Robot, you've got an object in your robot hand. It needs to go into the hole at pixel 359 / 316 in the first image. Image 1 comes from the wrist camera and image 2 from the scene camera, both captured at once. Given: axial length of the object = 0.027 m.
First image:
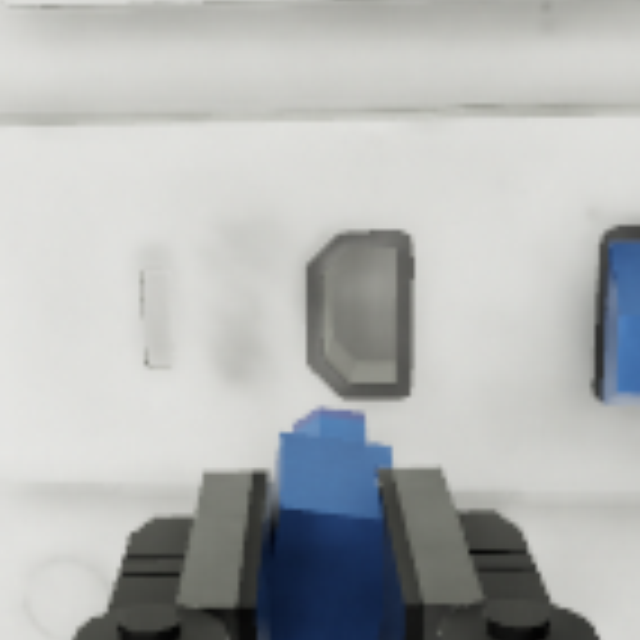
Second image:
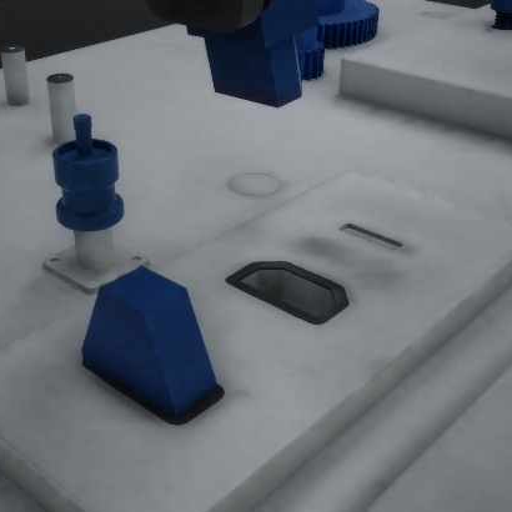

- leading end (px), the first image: (318, 477)
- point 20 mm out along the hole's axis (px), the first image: (346, 355)
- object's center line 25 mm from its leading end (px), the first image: (323, 592)
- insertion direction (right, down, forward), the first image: [0.16, -0.35, 0.92]
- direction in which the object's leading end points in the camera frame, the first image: [0.03, -0.49, 0.87]
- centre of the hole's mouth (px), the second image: (291, 287)
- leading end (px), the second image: (262, 92)
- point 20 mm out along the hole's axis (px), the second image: (297, 191)
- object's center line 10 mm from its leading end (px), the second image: (252, 36)
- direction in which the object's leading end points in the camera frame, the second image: [0.20, 0.85, 0.49]
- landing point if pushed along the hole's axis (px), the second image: (255, 264)
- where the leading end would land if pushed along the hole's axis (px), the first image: (345, 392)

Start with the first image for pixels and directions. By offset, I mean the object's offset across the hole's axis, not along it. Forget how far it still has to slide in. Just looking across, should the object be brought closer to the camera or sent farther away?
closer

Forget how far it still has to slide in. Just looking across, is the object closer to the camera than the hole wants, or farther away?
farther away

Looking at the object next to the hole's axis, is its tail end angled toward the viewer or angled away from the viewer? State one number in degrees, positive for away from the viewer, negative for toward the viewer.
6

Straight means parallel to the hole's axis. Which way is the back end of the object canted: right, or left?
It's canted right.

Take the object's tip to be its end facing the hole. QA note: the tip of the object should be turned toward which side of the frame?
Right

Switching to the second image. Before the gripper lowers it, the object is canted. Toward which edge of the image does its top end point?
Left
